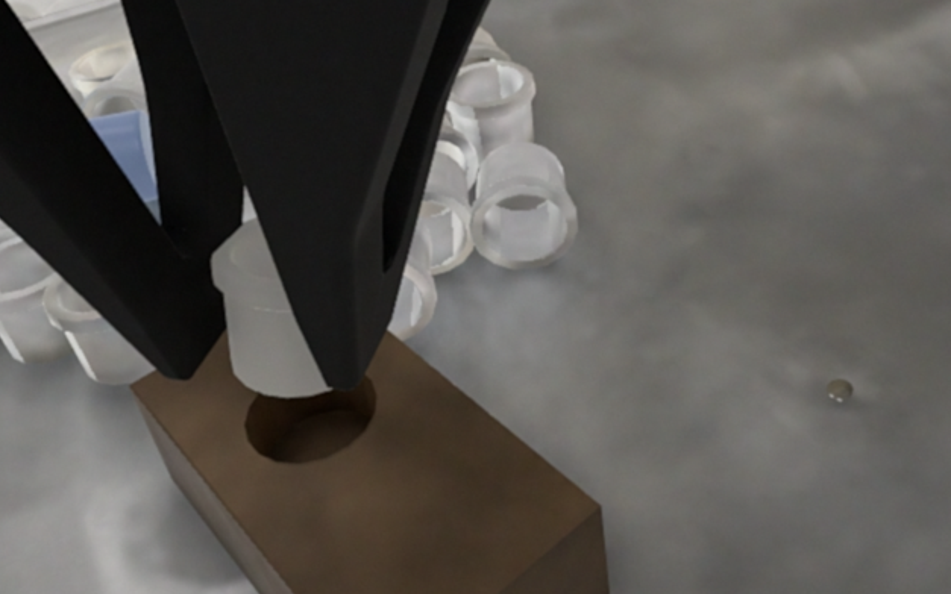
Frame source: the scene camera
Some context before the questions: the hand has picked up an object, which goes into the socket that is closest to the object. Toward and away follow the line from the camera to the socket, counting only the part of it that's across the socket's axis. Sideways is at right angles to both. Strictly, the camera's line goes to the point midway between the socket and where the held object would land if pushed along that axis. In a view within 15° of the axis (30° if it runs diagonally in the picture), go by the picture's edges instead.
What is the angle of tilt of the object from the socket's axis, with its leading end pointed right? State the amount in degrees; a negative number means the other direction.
-12
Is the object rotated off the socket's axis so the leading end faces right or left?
Left
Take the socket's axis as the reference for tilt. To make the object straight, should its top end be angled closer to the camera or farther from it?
It should be angled closer to the camera.
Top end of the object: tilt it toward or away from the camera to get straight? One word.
toward
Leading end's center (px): [298, 359]
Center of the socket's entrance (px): [311, 410]
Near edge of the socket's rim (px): [326, 457]
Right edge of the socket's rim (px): [375, 386]
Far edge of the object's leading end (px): [285, 325]
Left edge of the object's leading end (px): [231, 370]
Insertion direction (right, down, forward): [0.11, 0.82, 0.56]
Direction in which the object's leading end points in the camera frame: [-0.06, 0.91, 0.42]
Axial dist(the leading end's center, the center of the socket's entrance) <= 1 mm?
No
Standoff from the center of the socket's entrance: 9.6 mm
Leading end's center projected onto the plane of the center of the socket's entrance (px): [314, 409]
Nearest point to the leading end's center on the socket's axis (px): [294, 359]
